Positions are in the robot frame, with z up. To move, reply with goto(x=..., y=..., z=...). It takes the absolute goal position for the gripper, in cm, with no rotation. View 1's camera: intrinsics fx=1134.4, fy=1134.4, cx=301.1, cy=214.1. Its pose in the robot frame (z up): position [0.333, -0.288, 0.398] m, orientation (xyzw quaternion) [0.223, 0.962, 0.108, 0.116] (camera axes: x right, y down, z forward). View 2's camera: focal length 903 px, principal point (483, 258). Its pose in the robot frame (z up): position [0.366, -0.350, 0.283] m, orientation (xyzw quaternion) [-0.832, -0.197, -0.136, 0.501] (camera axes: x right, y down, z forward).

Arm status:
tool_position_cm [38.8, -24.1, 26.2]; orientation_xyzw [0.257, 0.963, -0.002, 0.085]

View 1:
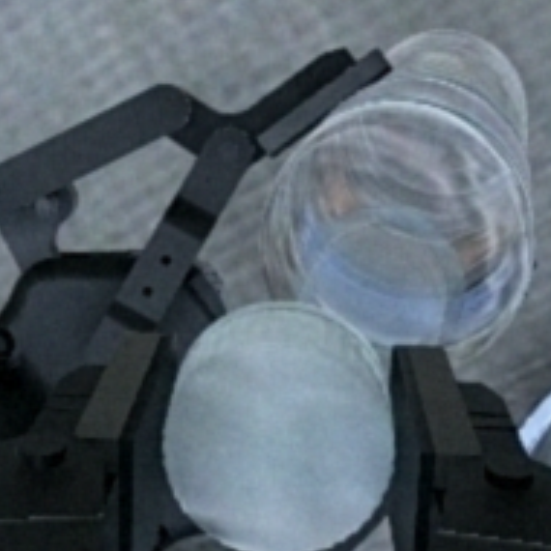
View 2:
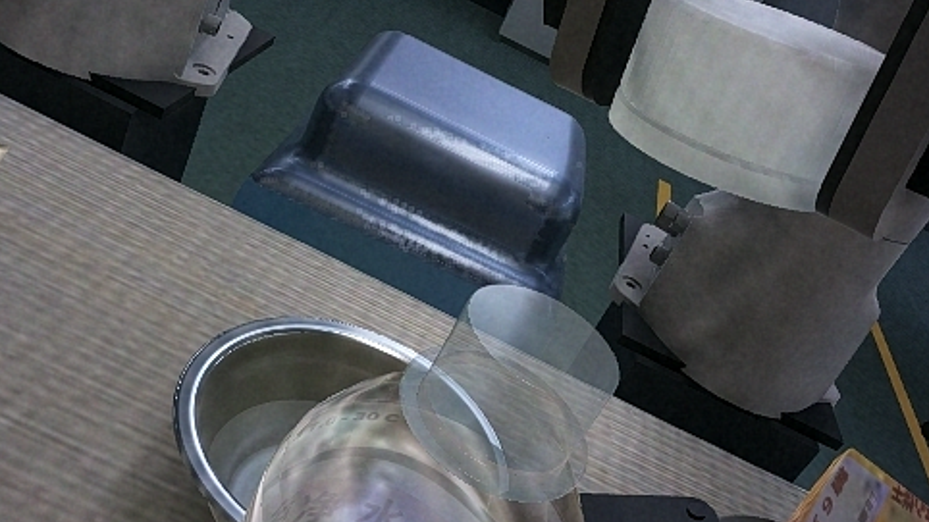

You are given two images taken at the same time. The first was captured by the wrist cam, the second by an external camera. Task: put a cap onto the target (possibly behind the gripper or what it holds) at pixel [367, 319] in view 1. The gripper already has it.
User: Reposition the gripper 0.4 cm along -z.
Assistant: goto(x=38.8, y=-24.1, z=25.8)

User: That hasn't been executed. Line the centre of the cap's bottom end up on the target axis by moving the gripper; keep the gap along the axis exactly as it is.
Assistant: goto(x=38.1, y=-23.7, z=26.2)

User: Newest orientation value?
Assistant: [0.257, 0.963, -0.002, 0.085]
